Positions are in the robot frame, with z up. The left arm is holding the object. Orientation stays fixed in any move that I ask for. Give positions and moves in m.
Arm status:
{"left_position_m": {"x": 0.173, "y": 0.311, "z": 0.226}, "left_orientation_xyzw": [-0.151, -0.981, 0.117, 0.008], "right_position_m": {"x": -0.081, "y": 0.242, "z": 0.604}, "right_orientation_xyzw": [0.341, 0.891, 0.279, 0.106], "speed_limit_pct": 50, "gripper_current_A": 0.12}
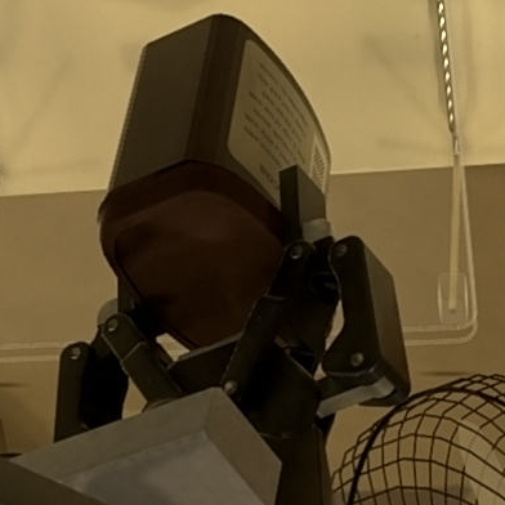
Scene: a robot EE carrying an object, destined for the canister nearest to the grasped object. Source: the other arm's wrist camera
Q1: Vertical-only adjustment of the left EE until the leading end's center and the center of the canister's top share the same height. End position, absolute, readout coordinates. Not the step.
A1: {"x": 0.173, "y": 0.311, "z": 0.202}

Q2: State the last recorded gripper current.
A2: 0.12 A

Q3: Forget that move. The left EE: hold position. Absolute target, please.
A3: {"x": 0.173, "y": 0.311, "z": 0.226}
